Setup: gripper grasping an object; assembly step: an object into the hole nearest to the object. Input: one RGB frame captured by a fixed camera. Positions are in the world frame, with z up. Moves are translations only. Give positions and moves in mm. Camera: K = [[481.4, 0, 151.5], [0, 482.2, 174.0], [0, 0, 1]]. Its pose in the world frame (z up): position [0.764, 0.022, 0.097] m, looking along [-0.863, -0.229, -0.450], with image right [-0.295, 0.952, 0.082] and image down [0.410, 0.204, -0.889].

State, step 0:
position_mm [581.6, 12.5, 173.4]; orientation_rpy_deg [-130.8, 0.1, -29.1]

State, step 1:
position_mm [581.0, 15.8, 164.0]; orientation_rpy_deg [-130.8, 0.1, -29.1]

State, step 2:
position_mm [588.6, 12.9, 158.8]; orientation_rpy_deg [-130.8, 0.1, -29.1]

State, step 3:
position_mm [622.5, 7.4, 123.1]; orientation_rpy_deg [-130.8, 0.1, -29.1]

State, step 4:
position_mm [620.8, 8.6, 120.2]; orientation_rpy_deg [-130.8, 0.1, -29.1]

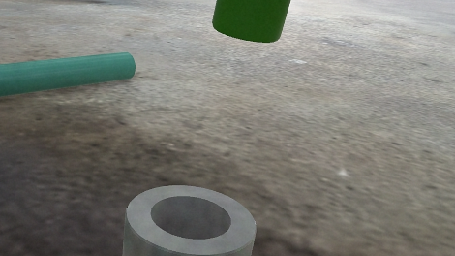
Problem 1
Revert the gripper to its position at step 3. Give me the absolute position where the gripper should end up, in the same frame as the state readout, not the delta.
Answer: [622.5, 7.4, 123.1]
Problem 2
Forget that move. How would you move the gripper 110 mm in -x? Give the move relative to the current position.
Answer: [-110.0, 0.0, 0.0]
